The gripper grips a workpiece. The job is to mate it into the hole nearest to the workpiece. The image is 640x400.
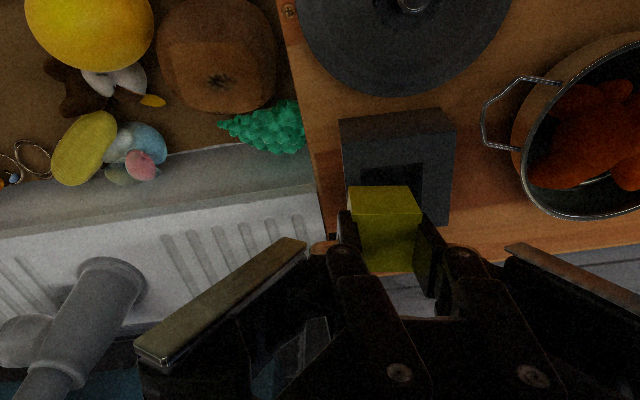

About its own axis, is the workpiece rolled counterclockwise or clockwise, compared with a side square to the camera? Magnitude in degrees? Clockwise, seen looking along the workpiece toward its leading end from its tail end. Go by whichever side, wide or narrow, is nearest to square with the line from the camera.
Clockwise, 17.7°
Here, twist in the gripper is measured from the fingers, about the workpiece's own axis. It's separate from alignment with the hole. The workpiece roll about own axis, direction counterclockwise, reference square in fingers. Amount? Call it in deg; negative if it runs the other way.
1.6
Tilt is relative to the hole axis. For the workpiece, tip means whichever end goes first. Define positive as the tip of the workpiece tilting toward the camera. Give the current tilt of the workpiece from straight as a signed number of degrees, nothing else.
-8.6
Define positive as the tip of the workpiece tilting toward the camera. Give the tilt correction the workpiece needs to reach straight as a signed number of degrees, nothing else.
8.6
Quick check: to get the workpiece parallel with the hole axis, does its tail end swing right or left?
Left
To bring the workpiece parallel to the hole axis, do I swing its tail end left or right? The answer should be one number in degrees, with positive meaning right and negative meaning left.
-2.2
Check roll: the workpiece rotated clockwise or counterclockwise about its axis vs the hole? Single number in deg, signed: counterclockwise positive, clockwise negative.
-7.1
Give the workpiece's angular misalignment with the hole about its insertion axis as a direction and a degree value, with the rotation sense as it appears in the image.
clockwise 7.1 deg
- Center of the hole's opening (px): [391, 192]
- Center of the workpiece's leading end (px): [376, 212]
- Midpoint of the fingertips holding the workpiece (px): [380, 228]
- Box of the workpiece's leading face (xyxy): [346, 185, 408, 238]
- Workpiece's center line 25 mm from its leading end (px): [384, 240]
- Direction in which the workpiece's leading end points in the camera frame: [0.00, -0.45, 0.89]
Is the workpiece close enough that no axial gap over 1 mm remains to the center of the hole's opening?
No
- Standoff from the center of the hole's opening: 14 mm
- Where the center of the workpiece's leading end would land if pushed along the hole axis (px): [372, 196]
